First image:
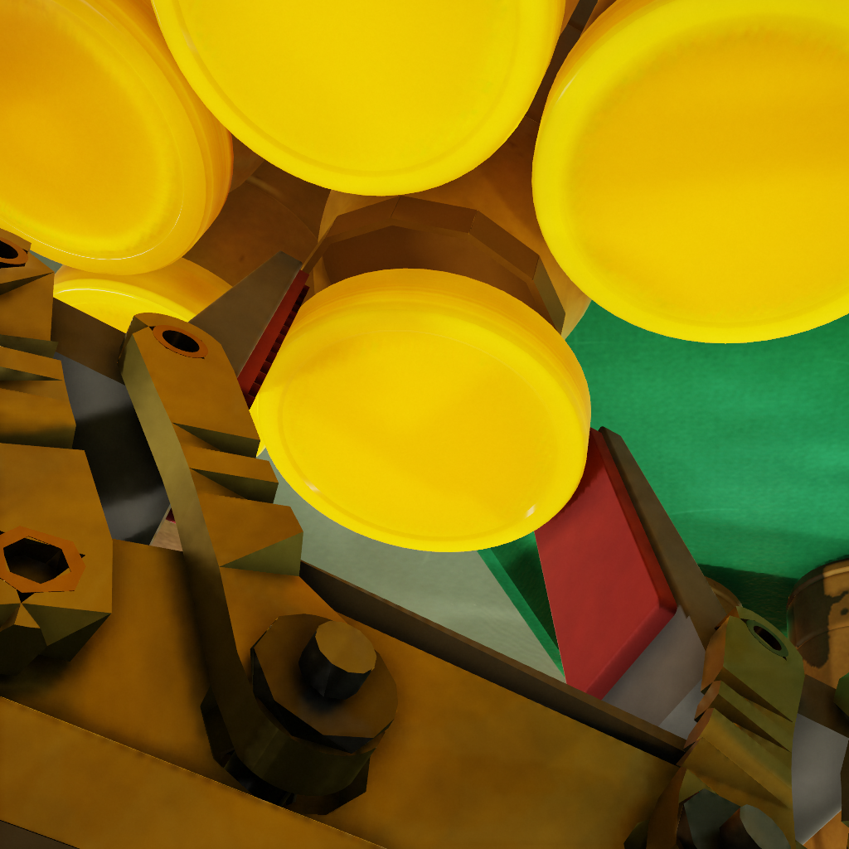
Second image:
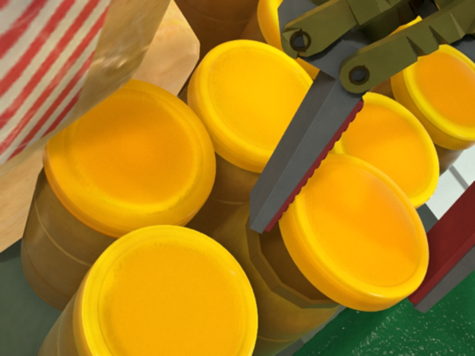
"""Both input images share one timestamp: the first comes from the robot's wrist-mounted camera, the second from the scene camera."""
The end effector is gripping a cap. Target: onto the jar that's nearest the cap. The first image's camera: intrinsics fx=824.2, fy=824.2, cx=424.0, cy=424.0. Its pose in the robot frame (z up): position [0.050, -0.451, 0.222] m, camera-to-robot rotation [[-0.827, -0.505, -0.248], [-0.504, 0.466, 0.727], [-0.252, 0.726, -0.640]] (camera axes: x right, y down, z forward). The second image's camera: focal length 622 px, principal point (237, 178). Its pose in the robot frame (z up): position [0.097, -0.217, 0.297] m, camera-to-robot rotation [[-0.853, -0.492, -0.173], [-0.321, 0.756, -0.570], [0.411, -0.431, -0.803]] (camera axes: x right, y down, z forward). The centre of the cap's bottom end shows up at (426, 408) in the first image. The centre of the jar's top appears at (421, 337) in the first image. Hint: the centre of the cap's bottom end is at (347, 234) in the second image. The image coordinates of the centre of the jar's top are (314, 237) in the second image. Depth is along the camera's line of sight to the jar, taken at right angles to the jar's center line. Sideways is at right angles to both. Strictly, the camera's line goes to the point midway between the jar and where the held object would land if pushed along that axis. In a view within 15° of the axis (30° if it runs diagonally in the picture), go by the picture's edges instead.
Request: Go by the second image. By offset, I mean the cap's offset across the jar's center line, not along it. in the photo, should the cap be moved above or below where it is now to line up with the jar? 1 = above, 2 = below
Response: 1
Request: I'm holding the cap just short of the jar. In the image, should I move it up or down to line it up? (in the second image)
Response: up
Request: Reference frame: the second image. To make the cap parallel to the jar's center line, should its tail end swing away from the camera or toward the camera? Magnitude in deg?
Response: 7° toward
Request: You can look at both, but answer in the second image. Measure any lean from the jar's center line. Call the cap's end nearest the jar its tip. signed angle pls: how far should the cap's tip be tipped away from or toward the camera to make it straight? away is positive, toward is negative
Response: +7°
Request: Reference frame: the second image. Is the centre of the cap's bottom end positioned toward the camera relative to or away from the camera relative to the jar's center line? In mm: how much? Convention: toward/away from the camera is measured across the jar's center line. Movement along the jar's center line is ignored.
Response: 2 mm away
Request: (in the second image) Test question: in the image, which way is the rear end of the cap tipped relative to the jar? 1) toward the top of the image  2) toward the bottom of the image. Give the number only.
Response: 1
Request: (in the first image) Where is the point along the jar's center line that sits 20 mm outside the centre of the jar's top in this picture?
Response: (392, 412)
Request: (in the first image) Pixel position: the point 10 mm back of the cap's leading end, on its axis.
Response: (416, 445)
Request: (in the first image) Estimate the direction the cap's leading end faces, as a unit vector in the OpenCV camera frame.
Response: [0.17, -0.67, 0.73]
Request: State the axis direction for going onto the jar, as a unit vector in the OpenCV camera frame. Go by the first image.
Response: [0.25, -0.73, 0.64]
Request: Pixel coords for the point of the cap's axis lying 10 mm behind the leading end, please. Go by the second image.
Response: (364, 221)
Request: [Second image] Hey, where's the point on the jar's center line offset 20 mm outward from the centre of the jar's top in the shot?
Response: (343, 217)
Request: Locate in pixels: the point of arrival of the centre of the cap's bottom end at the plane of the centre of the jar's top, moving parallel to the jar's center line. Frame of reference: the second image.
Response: (327, 247)
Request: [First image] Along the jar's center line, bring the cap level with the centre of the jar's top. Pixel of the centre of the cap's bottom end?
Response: (444, 356)
